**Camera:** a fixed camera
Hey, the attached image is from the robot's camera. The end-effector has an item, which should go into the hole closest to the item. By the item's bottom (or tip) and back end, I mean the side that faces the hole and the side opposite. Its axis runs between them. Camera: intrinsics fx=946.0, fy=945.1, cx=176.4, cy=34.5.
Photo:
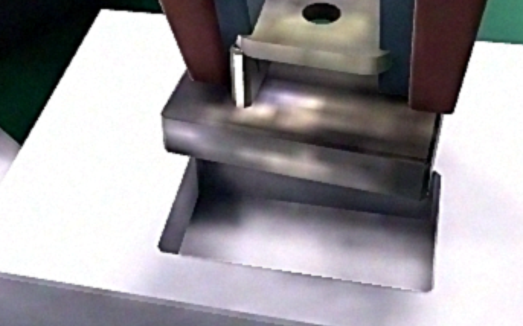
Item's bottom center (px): [306, 126]
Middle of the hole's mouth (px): [302, 210]
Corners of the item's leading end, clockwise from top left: [208, 64], [446, 102], [426, 202], [161, 151]
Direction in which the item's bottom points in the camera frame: [0.07, 0.82, 0.57]
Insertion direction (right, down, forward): [0.08, 0.81, 0.58]
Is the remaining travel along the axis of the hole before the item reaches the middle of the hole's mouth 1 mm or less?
No
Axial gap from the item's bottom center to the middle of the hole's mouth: 0.0104 m
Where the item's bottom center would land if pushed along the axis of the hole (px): [306, 196]
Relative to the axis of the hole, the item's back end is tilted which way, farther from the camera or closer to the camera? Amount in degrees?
Farther, 1 degree
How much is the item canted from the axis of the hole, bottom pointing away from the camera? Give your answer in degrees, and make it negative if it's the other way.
-1
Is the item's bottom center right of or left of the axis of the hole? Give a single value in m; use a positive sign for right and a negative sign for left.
+0.0005
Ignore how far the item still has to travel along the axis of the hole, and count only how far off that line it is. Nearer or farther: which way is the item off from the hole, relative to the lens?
Farther
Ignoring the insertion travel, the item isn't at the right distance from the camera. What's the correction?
Bring it closer to the camera.
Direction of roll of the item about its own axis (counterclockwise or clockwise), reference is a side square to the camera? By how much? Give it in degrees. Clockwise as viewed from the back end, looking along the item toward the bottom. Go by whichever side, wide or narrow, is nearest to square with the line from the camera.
Clockwise, 13 degrees
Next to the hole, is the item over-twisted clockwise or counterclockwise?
clockwise
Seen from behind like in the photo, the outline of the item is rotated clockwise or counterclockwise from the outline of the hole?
clockwise
